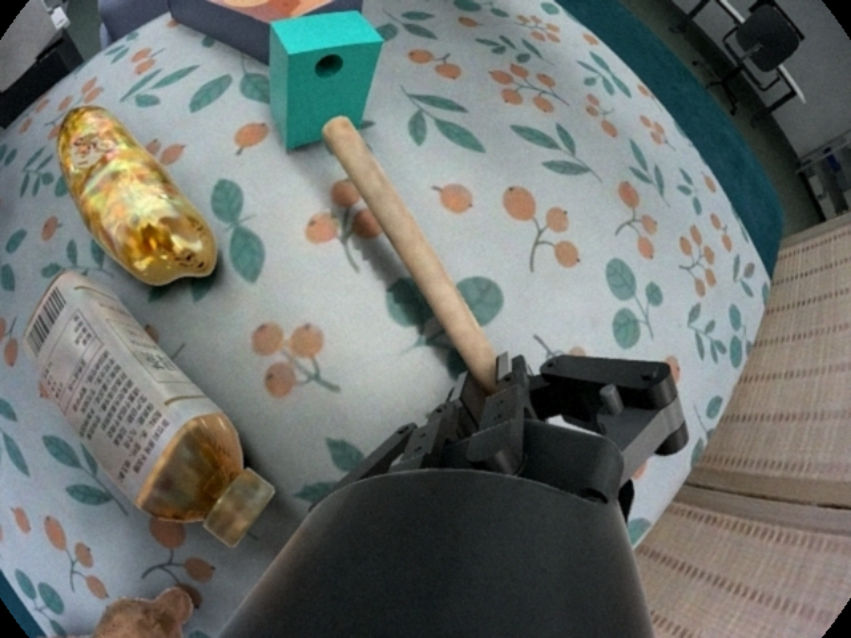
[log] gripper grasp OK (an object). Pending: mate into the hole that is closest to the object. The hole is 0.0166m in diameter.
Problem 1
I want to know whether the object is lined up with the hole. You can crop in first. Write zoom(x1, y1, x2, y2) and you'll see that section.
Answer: zoom(240, 30, 430, 220)
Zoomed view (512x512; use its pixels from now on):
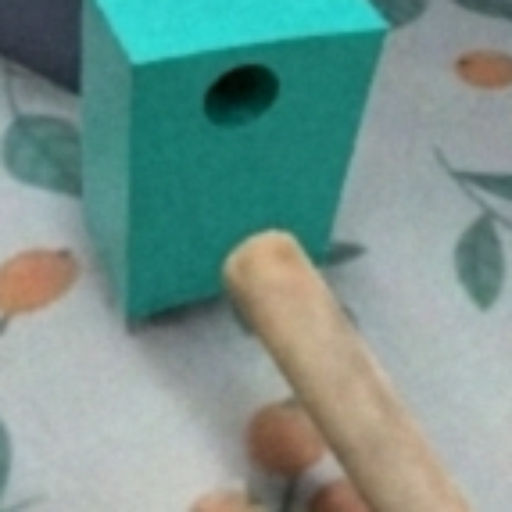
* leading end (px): x=249, y=246
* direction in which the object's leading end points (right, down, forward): [-0.53, -0.83, -0.17]
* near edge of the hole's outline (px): x=227, y=71
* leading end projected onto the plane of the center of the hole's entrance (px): x=189, y=142
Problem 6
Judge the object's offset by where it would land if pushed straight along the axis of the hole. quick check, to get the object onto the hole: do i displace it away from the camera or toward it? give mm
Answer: toward the camera, 4.0 mm
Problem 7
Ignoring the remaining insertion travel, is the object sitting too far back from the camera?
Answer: Yes.
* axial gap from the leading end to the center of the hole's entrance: 3.48 cm
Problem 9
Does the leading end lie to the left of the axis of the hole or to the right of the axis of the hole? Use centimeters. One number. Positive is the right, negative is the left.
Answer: -1.40
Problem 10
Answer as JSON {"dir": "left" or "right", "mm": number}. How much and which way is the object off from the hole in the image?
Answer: {"dir": "left", "mm": 14.0}
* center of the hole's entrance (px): x=241, y=96
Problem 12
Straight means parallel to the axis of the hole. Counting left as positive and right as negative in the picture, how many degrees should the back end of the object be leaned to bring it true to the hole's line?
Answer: 2°
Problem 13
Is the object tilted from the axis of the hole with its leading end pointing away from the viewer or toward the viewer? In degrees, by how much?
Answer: 14 degrees toward
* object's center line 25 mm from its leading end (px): x=314, y=345
